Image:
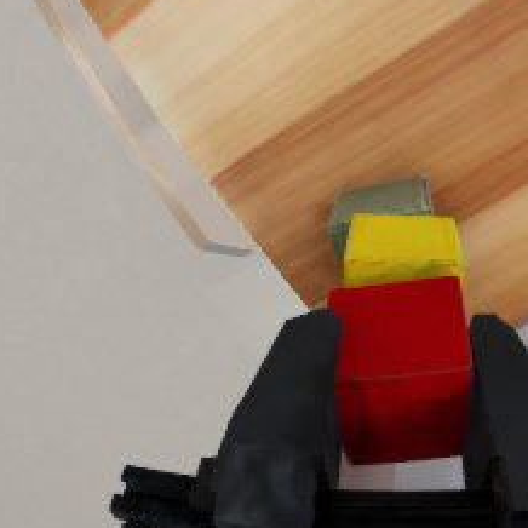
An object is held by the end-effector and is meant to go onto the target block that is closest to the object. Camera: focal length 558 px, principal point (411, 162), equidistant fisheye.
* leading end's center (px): (402, 328)
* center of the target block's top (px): (402, 313)
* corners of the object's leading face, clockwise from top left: (327, 289), (459, 273), (469, 360), (352, 373)
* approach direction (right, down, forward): [-0.02, -0.29, 0.96]
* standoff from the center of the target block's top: 6.1 mm
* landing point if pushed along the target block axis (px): (402, 314)
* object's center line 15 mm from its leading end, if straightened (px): (402, 366)
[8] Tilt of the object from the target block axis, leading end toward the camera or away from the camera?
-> toward
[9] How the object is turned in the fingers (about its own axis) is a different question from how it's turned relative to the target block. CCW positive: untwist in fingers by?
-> -10°
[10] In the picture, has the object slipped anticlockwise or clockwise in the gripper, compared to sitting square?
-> anticlockwise
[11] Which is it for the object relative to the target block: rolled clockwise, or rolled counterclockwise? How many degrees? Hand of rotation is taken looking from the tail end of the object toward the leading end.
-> 11 degrees counterclockwise
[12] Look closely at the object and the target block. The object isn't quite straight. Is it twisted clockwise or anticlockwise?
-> anticlockwise
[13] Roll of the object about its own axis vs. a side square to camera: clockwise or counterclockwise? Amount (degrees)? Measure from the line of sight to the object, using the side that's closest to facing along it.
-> 8 degrees counterclockwise
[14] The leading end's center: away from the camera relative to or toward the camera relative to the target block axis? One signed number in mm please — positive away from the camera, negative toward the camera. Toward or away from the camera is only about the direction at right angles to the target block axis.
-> 0.3
